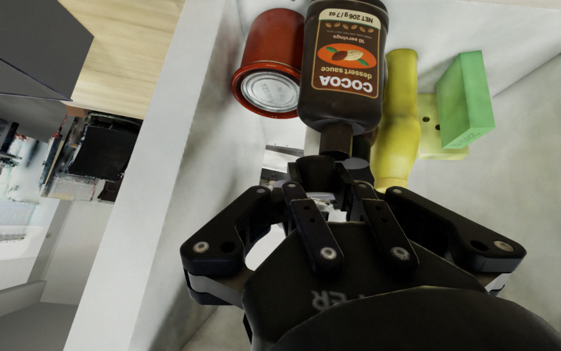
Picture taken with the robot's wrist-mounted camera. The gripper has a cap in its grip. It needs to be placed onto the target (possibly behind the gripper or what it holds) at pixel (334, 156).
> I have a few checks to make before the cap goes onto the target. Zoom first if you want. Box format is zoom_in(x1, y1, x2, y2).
zoom_in(240, 110, 380, 250)
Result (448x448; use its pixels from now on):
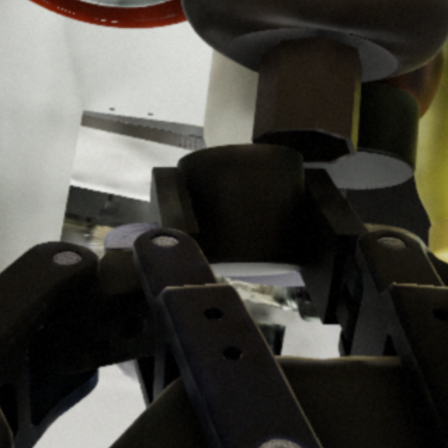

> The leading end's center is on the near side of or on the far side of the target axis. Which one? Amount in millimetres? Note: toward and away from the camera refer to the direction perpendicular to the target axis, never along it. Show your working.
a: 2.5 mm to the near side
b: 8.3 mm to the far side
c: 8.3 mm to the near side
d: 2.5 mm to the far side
Leading end at (239, 161), target at (303, 147)
Gap along the axis ≈ 5.8 mm
Pushed straight on, it lands at (241, 139)
Its miss has a component of 3.8 px to the near side
Scale that way ≈ 1.5 px/mm
Offset = 3.8 / 1.5 = 2.5 mm
Answer: a

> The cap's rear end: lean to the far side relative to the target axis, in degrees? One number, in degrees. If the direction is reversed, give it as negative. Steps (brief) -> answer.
If it were straight, the cap would be seen about 70° from end-on
It's seen about 75° from end-on
Its rear end leans 75 - 70 = 5° to the far side, so its leading end points to the near side
Answer: 5

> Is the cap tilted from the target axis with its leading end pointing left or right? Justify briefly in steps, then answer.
Leading end at (239, 161)
20 mm back along its center line: (241, 242)
If it were straight, that would be at (230, 241)
The difference has a component of 11.0 px right
At about 4.29 px/mm, that's 11.0 / 4.29 = 2.6 mm
Its rear end leans asin(2.6 / 20) = 7° that way, so its leading end points left
Answer: Left

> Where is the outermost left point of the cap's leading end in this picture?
(176, 163)

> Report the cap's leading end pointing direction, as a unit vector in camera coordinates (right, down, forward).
[0.01, -0.98, 0.20]

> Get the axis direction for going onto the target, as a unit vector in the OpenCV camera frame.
[0.15, -0.96, 0.25]

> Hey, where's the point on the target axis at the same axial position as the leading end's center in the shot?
(301, 169)
